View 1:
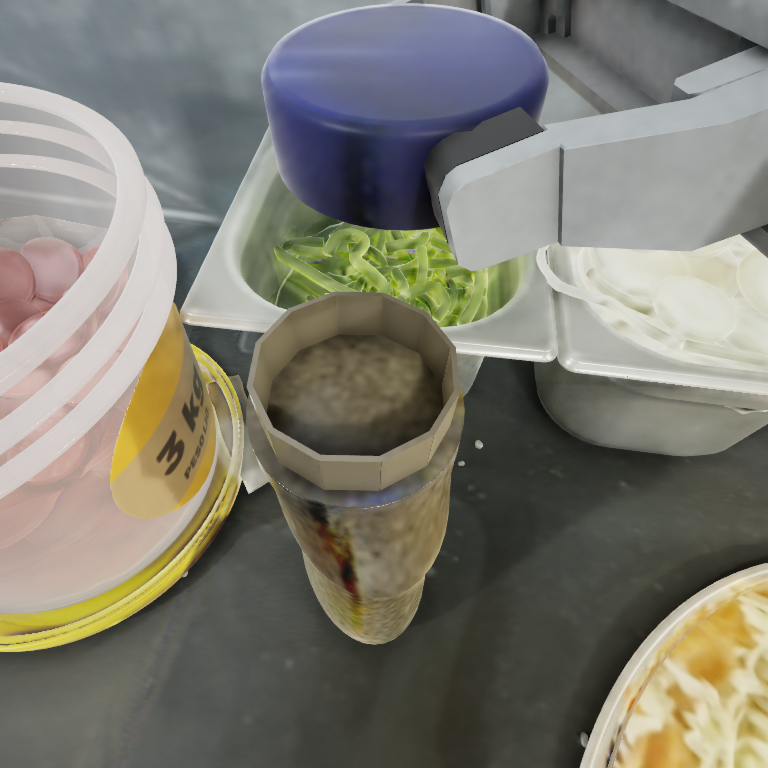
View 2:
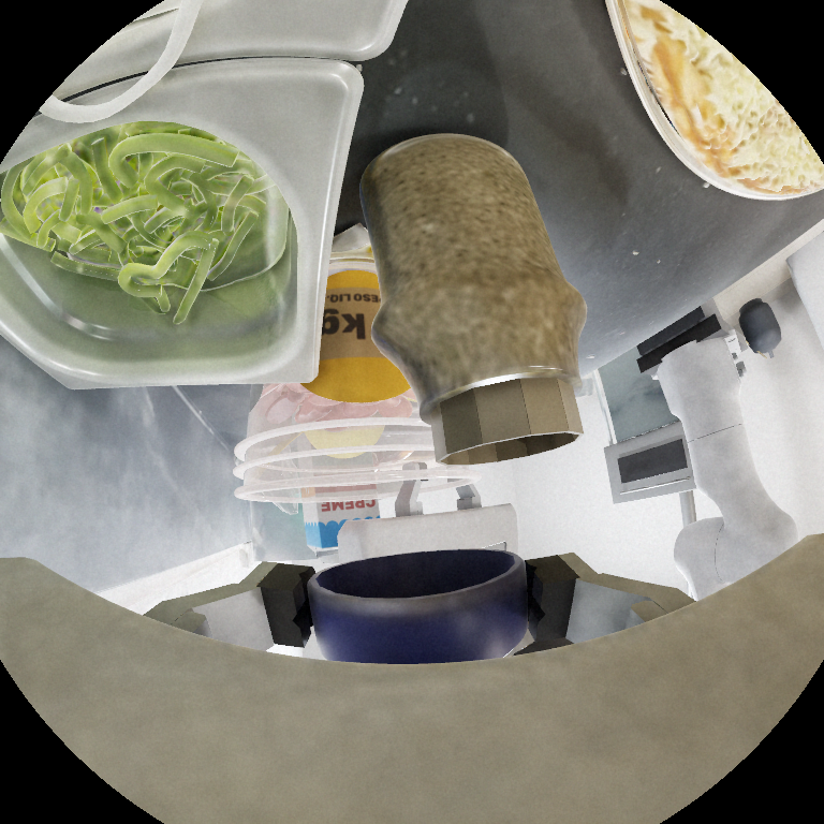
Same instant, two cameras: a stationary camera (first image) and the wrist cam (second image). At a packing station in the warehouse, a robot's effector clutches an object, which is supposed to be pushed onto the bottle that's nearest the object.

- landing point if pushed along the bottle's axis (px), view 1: x=395, y=258

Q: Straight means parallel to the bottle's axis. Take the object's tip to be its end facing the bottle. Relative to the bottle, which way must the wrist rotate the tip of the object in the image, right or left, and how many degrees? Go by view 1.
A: Left, 2.6 degrees

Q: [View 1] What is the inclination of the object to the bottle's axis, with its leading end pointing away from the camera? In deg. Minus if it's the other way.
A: 0.1
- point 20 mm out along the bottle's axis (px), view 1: x=352, y=308
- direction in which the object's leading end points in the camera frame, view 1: [0.02, 0.56, 0.83]
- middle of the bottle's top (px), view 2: x=510, y=451
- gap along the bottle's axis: 31.0 mm
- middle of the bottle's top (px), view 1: x=354, y=366
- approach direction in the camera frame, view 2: [-0.11, -0.95, 0.29]
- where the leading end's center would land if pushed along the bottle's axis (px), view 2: x=403, y=455
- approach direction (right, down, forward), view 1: [-0.03, 0.56, 0.83]

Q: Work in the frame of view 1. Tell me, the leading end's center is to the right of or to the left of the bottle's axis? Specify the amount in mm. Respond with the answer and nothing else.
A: right, 10.0 mm
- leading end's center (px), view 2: x=415, y=568
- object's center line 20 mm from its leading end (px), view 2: x=422, y=635

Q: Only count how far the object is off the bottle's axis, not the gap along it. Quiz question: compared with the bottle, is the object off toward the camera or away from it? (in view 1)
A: Away from it
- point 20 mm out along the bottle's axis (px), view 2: x=519, y=510
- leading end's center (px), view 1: x=402, y=153
